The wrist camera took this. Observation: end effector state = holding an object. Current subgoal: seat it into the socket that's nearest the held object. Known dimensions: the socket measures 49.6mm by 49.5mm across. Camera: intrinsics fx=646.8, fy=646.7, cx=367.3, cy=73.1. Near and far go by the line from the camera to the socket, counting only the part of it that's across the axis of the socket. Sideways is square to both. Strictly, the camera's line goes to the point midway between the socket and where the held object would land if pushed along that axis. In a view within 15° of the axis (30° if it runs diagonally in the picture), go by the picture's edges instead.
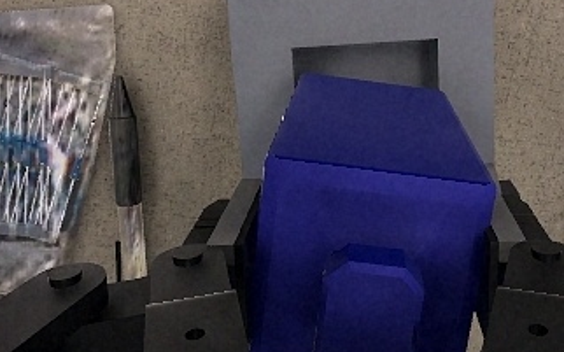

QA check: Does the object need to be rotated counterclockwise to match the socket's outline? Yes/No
Yes
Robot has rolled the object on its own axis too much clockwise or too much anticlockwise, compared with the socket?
clockwise
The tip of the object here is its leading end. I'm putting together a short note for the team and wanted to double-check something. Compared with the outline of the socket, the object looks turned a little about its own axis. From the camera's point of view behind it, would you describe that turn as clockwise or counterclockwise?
Clockwise
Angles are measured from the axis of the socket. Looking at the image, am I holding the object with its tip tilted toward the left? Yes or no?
No
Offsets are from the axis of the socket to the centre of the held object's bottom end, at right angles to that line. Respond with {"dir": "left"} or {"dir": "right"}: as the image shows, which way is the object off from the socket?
{"dir": "left"}
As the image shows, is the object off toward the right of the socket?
No
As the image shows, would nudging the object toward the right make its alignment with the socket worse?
No
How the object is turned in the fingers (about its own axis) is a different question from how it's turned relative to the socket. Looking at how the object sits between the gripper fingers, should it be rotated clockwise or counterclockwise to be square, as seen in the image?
Counterclockwise
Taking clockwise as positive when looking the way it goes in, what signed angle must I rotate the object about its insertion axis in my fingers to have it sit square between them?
-9°
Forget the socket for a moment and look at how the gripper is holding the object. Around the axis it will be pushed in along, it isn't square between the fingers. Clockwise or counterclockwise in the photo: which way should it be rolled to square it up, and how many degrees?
counterclockwise, 9 degrees
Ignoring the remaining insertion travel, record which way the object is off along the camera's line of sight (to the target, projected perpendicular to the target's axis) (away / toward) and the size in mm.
Away, 3.8 mm
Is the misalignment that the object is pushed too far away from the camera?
Yes
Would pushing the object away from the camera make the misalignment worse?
Yes
